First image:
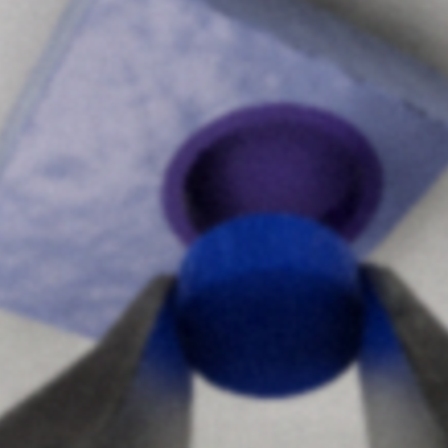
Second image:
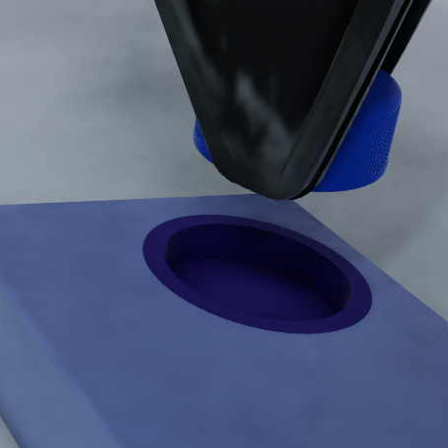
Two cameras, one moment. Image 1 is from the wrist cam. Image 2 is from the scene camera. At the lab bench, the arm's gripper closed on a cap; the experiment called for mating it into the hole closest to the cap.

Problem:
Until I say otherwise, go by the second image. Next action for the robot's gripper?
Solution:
Swing the cap's tail end 5 deg right and 3 deg farther from the camera, pivoting on its leading end. Shift the cap 2.7 mm farther from the camera. Then push it straight in.
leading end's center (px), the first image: [269, 286]
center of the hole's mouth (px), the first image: [273, 194]
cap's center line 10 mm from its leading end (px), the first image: [270, 329]
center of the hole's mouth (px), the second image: [258, 268]
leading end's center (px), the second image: [289, 149]
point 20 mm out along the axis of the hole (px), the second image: [289, 160]
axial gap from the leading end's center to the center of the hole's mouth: 22.6 mm
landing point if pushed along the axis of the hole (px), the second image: [253, 274]
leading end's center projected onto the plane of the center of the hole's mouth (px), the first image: [258, 197]
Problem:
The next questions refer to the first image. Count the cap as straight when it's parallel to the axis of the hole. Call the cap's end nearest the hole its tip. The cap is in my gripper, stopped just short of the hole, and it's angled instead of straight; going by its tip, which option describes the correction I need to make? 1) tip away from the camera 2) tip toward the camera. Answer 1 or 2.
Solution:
2
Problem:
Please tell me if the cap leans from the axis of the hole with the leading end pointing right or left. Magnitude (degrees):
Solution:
right, 4 deg
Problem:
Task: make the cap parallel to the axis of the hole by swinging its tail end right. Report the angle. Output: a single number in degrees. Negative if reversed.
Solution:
4
